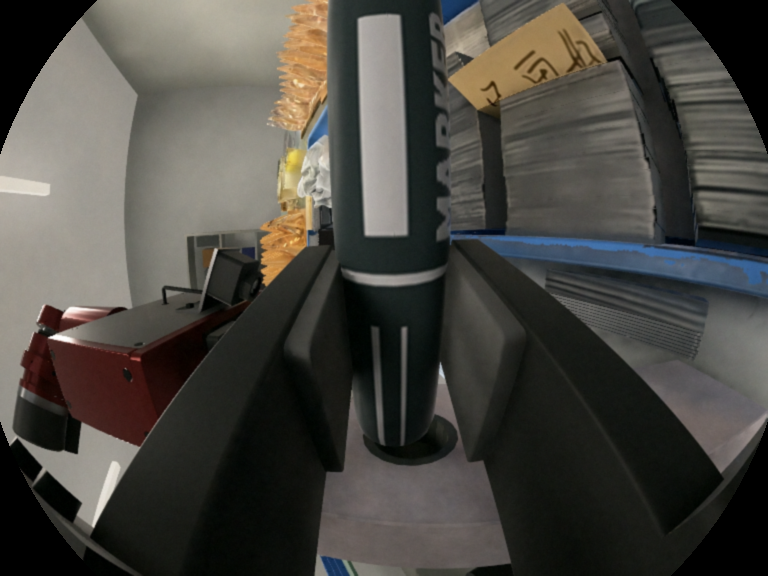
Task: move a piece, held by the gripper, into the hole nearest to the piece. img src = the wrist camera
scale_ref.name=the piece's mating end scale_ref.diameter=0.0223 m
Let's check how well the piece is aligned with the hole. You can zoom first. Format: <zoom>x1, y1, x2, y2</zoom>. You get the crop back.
<zoom>250, 80, 680, 510</zoom>
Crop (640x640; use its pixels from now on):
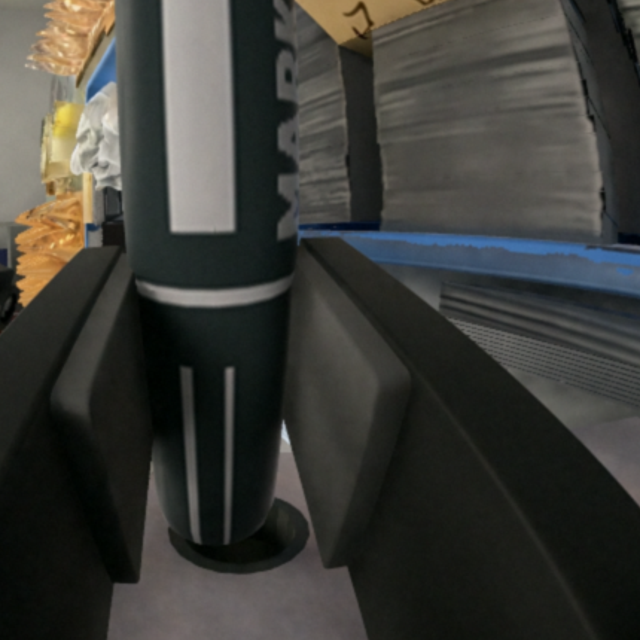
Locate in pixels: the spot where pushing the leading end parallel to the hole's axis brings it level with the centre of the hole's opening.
(215, 533)
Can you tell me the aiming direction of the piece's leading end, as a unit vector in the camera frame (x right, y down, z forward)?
[0.03, 0.93, 0.37]
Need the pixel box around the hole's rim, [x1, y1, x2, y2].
[182, 498, 295, 563]
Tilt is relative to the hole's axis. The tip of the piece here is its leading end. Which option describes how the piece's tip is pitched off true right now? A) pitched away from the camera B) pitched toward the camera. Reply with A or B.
A
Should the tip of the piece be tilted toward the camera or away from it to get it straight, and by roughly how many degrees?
Toward the camera, 15°
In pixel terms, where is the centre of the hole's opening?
(238, 527)
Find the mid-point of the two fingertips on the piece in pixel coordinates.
(215, 328)
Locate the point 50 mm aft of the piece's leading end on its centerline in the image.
(211, 249)
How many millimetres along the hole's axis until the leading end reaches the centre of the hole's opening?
7.6 mm
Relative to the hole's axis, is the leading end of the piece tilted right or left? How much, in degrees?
0°
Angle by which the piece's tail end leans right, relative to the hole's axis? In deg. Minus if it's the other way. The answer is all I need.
0
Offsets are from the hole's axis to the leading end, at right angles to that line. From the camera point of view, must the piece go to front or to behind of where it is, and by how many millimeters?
To behind, 2.1 mm
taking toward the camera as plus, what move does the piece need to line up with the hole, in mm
-2.1 mm
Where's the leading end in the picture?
(215, 503)
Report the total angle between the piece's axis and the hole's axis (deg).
15°
